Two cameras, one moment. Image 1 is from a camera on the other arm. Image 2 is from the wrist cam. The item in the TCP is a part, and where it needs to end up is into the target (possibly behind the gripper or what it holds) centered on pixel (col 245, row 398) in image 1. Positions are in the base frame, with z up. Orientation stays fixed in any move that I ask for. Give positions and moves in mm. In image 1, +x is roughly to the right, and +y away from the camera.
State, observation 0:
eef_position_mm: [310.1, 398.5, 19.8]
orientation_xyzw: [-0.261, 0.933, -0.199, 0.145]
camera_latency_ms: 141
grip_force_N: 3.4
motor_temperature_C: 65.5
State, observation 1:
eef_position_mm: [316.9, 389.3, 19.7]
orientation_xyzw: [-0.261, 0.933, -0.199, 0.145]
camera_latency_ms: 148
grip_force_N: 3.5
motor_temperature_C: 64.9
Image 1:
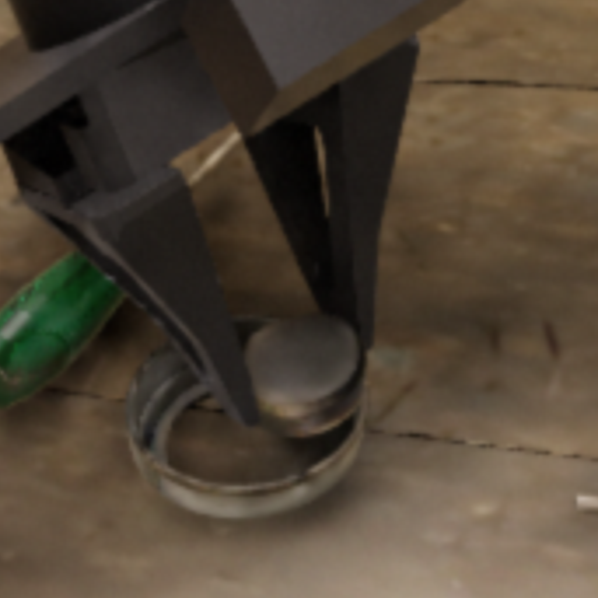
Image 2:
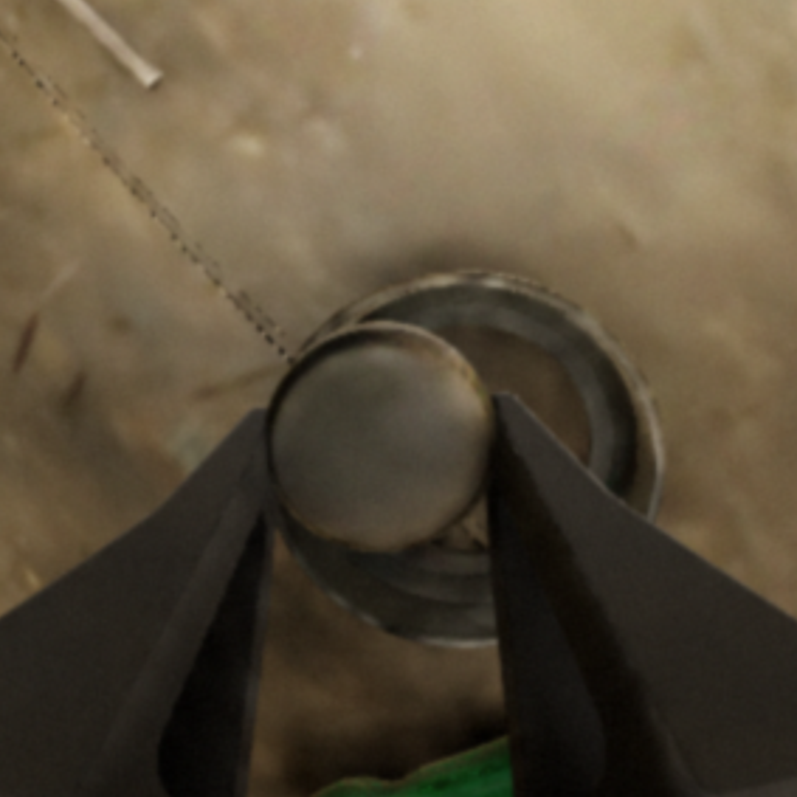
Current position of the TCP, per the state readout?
[316.9, 389.3, 19.7]

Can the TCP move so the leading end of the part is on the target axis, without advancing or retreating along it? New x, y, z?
[302.5, 390.3, 19.7]

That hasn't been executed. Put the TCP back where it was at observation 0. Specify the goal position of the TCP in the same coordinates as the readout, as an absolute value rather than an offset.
[310.1, 398.5, 19.8]
